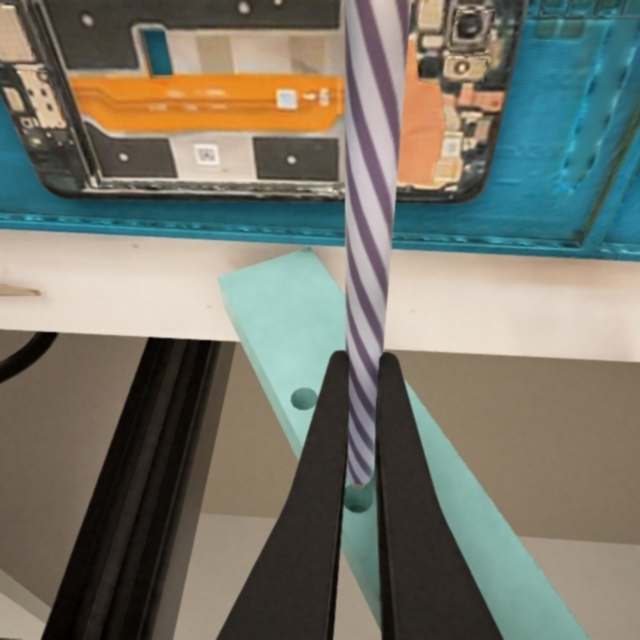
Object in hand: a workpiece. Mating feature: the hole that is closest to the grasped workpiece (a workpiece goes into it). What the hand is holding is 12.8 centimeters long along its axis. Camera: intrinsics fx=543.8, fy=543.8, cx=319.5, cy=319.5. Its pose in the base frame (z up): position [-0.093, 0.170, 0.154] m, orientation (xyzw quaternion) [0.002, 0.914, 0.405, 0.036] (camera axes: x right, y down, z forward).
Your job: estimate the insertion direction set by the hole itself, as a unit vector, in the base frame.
[0.00, 1.00, 0.00]
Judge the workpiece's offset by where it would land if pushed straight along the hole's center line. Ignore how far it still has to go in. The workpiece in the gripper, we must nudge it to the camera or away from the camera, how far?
To the camera, 1.9 mm.
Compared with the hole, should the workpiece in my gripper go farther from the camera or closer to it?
It should go closer to the camera.
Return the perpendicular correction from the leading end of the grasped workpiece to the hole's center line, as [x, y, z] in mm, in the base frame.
[0.0, 0.0, 1.9]
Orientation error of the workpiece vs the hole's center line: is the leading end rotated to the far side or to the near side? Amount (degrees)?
1 deg to the far side
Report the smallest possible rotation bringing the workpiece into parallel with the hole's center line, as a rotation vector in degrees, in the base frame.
[1, 0, 0]
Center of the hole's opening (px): [357, 497]
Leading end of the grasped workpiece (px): [358, 485]
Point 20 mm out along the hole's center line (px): [359, 464]
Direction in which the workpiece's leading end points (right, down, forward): [0.04, 0.66, 0.75]
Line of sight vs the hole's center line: 24 deg
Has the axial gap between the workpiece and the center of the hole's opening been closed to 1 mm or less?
No
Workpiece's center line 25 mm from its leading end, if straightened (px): [360, 440]
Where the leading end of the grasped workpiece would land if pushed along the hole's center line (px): [357, 491]
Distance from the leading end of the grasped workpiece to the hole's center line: 1.9 mm
